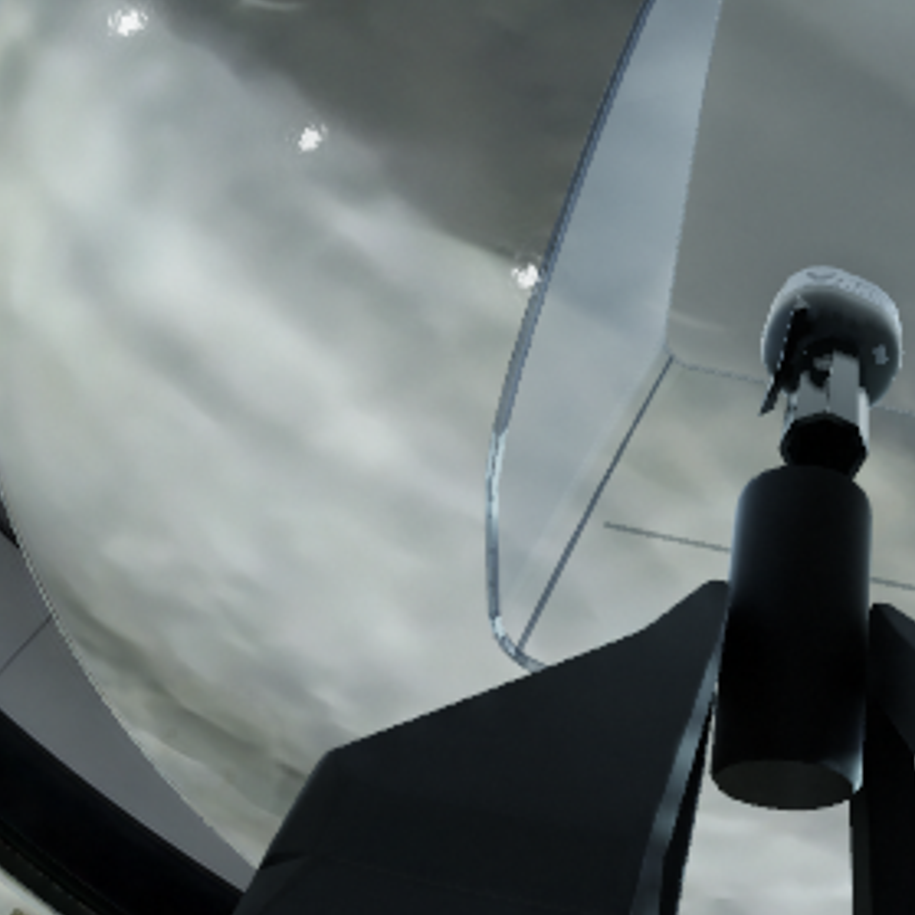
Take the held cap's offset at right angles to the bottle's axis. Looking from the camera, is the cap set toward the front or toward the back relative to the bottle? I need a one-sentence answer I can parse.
It is set toward the front.
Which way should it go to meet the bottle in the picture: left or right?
Right
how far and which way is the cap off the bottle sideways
2.2 mm left
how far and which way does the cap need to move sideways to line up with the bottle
2.2 mm right
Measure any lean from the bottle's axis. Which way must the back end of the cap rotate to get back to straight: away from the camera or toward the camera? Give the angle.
Toward the camera, 18.3°
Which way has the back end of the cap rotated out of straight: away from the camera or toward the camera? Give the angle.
Away from the camera, 18.3°
